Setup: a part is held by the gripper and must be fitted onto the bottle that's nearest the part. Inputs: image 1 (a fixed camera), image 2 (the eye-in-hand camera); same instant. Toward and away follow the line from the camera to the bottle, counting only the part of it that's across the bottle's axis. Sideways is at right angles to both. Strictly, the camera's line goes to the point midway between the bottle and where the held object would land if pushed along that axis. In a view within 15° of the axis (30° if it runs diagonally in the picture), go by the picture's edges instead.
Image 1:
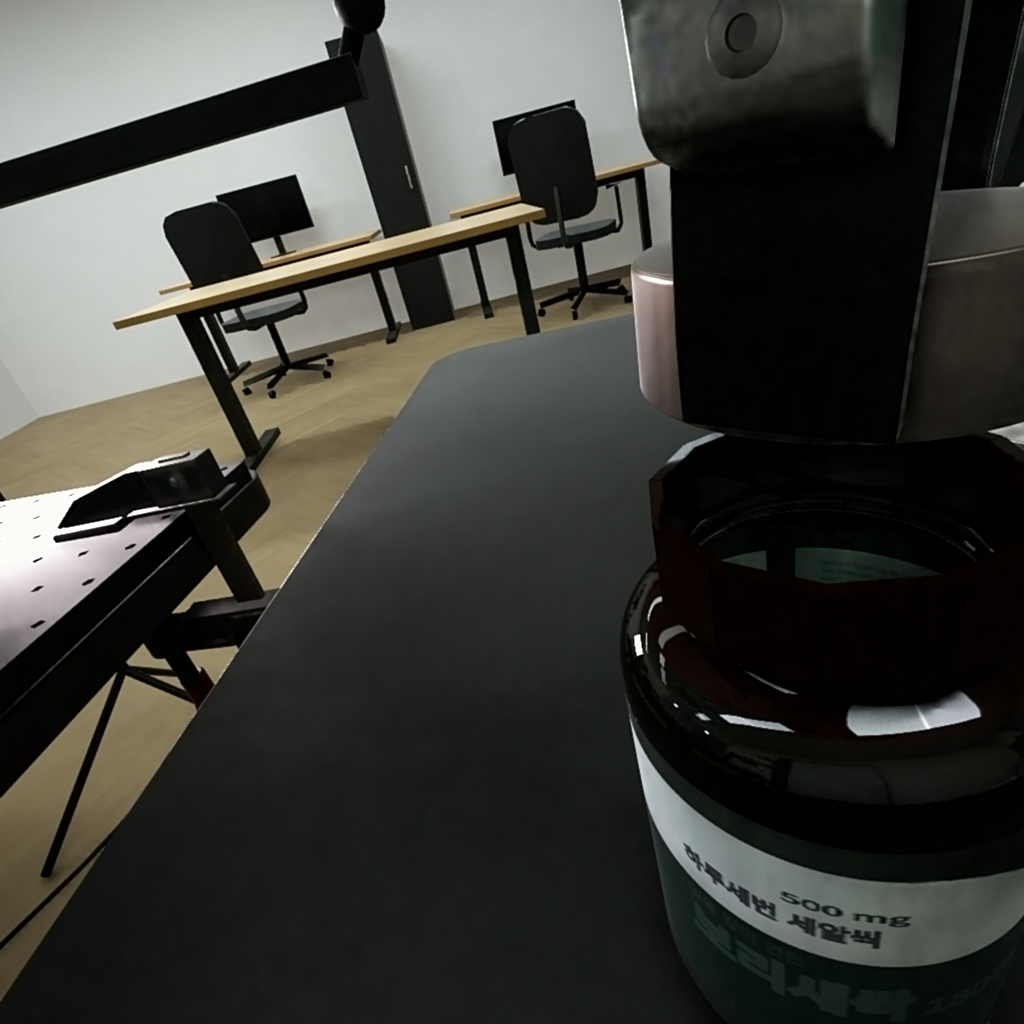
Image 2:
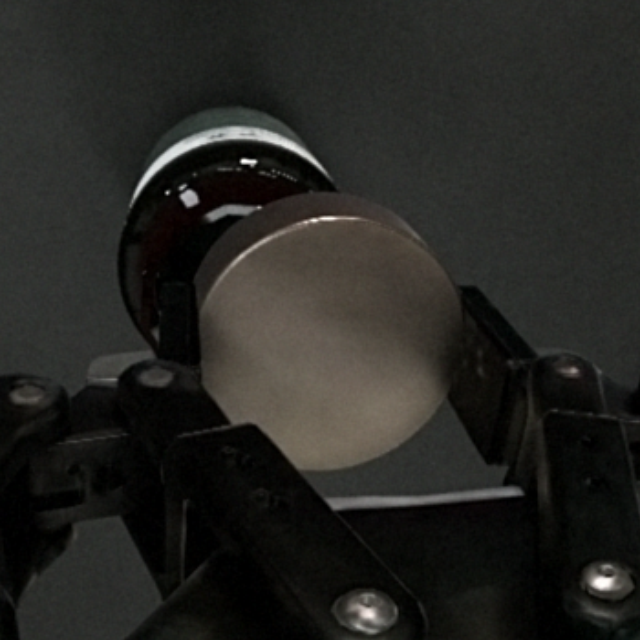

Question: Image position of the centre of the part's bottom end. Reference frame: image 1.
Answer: (834, 364)
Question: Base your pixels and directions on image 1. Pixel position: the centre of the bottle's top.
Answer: (827, 480)
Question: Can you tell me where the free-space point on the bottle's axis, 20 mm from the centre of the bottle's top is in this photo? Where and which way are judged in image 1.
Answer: (832, 333)
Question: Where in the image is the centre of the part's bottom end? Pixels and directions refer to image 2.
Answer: (315, 316)
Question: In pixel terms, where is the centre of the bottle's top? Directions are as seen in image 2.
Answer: (247, 308)
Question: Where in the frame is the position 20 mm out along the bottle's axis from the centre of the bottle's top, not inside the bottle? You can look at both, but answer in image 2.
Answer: (252, 344)
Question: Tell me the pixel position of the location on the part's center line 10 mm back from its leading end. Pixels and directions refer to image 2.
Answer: (323, 337)
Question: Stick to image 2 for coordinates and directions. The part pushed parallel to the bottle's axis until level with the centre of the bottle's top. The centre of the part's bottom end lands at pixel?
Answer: (308, 298)
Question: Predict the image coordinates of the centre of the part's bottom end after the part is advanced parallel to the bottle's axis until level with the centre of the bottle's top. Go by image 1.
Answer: (831, 434)
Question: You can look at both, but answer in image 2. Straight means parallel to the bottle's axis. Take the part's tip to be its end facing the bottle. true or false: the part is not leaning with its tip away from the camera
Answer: true
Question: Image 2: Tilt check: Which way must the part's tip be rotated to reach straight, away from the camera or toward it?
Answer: The tip must be rotated 3° away from the camera.
